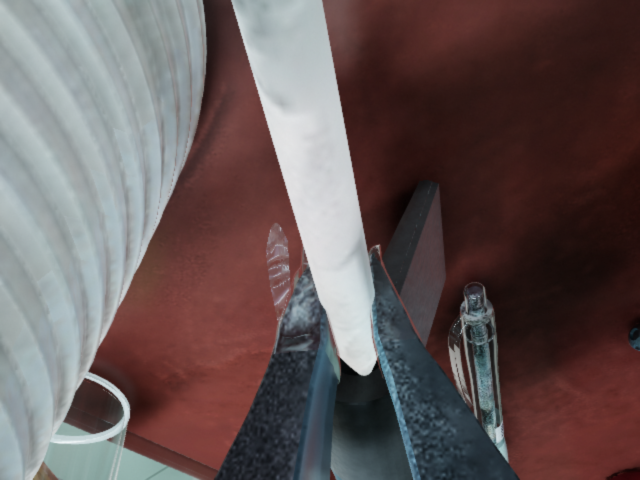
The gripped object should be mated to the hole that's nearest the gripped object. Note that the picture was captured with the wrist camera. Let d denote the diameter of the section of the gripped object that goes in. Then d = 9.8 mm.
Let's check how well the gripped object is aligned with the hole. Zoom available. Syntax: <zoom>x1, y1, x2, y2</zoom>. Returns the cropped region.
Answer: <zoom>240, 240, 480, 480</zoom>
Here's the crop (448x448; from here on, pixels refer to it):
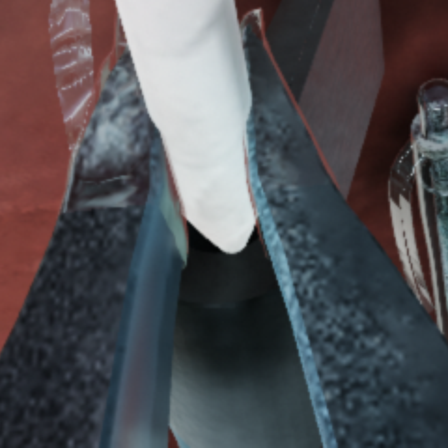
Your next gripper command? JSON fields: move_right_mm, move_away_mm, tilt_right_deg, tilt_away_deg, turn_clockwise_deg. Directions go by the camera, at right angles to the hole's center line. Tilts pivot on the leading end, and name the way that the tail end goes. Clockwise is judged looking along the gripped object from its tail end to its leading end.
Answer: {"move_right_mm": -0.5, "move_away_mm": 6.5, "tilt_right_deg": 1, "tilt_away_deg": 9, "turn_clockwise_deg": 0}
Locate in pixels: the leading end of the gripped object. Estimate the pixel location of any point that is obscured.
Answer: (231, 238)
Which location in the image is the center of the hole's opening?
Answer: (220, 206)
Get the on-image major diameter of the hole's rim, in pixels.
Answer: 111 px
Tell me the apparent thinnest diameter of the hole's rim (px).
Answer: 89 px
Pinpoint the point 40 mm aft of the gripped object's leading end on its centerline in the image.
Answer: (182, 30)
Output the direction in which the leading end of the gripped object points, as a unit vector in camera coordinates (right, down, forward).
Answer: [0.15, 0.59, 0.79]
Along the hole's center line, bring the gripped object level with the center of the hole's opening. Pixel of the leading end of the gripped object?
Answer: (234, 251)
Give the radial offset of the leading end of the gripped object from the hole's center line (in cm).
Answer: 0.65 cm
